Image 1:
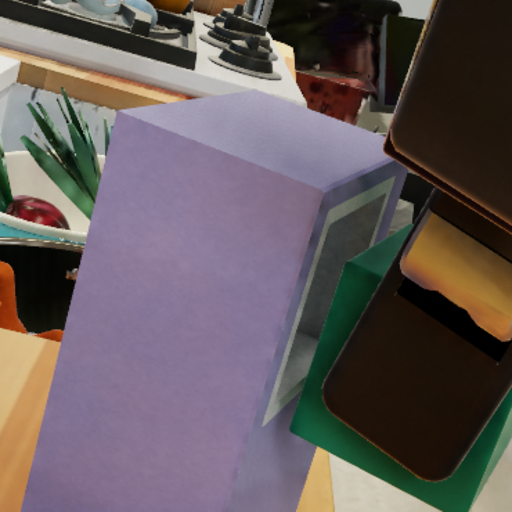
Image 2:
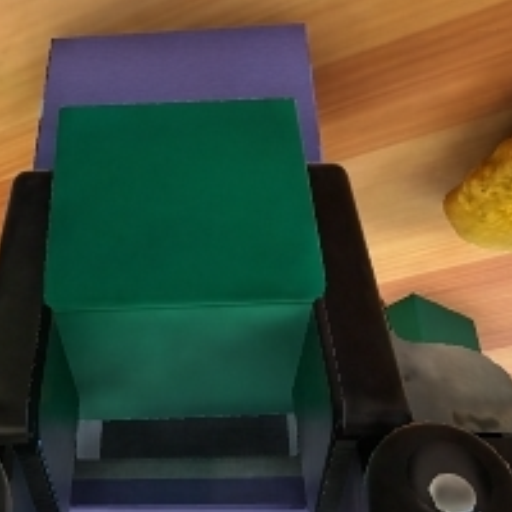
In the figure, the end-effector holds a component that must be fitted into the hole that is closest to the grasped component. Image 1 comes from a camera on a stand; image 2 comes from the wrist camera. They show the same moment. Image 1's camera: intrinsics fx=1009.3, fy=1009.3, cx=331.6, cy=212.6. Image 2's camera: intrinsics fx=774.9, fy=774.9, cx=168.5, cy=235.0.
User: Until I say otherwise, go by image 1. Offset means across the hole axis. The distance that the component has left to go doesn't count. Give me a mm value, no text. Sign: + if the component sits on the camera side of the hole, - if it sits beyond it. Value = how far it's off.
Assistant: -1
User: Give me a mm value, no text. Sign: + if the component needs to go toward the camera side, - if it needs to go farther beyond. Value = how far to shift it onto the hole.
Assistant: 1
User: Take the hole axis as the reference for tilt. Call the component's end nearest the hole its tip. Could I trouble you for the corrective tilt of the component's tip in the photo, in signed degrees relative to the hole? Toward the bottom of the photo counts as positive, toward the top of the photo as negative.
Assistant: +3°
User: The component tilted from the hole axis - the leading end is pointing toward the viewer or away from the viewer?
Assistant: Away
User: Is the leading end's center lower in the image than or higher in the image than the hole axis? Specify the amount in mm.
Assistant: Lower, 3 mm
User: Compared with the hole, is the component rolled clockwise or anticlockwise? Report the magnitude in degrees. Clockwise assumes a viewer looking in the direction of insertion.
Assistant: Anticlockwise, 2°
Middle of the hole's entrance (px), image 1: x=333, y=292
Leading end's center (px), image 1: x=351, y=321
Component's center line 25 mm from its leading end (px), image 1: x=495, y=389
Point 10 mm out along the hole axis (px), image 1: x=390, y=316
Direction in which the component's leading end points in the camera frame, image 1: [-0.87, -0.39, 0.29]
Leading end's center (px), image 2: x=184, y=321
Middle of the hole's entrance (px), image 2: x=186, y=355
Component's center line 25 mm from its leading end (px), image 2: x=181, y=214
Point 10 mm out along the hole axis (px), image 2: x=180, y=323
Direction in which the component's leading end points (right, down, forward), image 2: [0.03, 0.58, 0.81]
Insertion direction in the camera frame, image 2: [0.09, 0.56, 0.82]
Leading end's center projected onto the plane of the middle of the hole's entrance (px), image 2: x=186, y=335
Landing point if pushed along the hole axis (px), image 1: x=327, y=311
